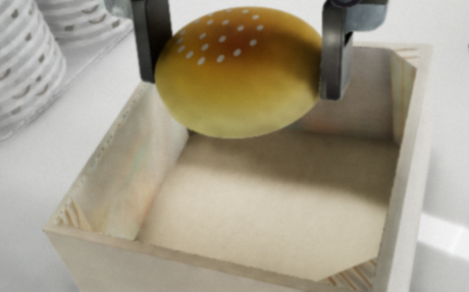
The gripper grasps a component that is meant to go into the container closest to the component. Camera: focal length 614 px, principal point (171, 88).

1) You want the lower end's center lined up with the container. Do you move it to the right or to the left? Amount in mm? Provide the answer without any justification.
3.6 mm left
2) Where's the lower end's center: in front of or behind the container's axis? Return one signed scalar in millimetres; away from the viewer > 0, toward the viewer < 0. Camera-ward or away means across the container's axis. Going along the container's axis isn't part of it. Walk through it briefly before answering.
Lower end at (241, 76), container at (246, 132)
Gap along the axis ≈ 25.8 mm
Pushed straight in, it lands at (252, 122)
Its miss has a component of 8.2 px away from the viewer
Scale that way ≈ 1.61 px/mm
Offset = 8.2 / 1.61 = 5.1 mm
Final answer: +5.1
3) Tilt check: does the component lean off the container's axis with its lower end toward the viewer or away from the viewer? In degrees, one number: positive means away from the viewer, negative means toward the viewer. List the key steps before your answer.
If it were straight, the component would be seen about 52° from end-on
It's seen about 47° from end-on
Its rear end leans 52 - 47 = 5° toward the viewer, so its lower end points away from the viewer
Final answer: +5
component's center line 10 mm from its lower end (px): (238, 58)
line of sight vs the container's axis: 47°
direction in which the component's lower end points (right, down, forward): [0.20, 0.71, 0.67]
